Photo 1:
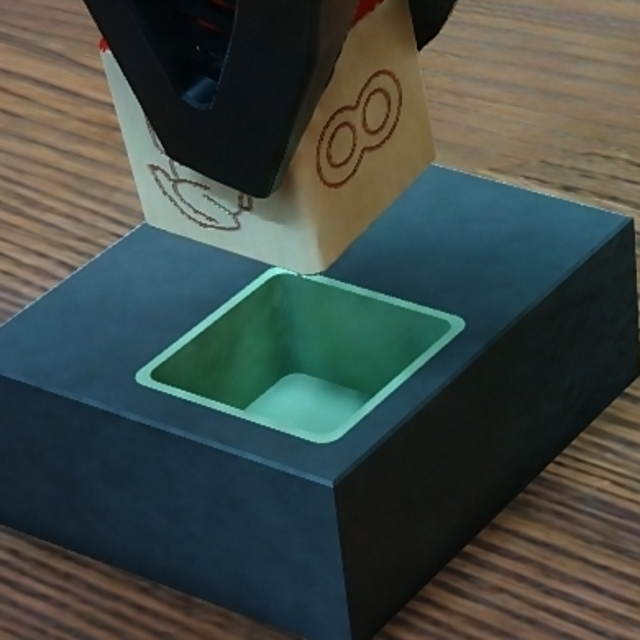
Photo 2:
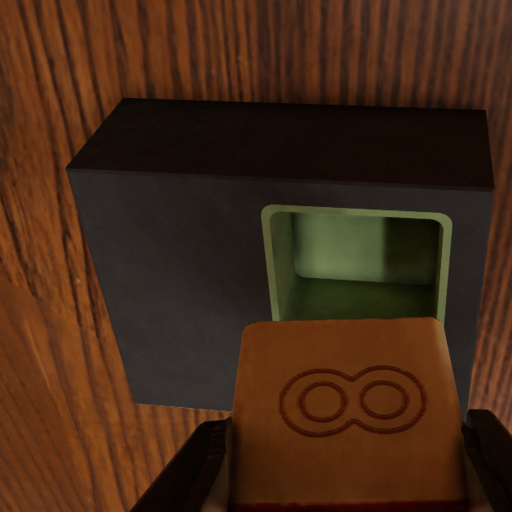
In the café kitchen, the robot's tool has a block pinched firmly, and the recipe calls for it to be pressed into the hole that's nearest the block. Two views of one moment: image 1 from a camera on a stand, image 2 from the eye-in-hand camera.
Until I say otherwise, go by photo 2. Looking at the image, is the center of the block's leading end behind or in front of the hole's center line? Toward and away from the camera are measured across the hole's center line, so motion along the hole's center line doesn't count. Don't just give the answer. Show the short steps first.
Photo 2: leading end at [344, 384], hole at [356, 281]
Photo 1: leading end at [292, 190], hole at [301, 350]
Let g be the gap along the axis, d the offset away from photo 2's camera, and s the offset to the right in photo 2
s ≈ 0.5 mm
In photo 2 it looks 16.6 mm out along the axis: 0.67 g + 0.74 d = 16.6
In photo 1 it looks 1.5 mm across the axis (right is positive): -0.68 d - 0.73 s = 1.5
Solving: g = 27.8 mm, d = -2.7 mm
Answer: In front
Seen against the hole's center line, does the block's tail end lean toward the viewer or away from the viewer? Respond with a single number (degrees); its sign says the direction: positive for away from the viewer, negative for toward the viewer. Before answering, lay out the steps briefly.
If it were straight, the block would be seen about 51° from end-on
It's seen about 50° from end-on
Its tail end leans 51 - 50 = 1° toward the viewer, so its leading end points away from the viewer
Answer: -1
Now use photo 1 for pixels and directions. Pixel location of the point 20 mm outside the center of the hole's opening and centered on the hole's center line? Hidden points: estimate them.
[287, 230]
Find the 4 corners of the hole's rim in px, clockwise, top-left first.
[142, 377], [279, 270], [458, 323], [326, 438]
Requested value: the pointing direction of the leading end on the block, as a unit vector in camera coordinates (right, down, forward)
[0.11, 0.77, 0.63]
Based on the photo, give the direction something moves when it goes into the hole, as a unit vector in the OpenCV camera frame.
[0.05, 0.85, 0.53]
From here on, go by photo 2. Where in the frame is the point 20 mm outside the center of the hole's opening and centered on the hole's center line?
[344, 359]
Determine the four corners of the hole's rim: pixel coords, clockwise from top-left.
[268, 210], [444, 219], [434, 344], [281, 333]
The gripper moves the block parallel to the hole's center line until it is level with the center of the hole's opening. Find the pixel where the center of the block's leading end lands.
[360, 271]
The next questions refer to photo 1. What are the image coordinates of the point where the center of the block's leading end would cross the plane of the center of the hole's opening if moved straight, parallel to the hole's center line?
[313, 357]
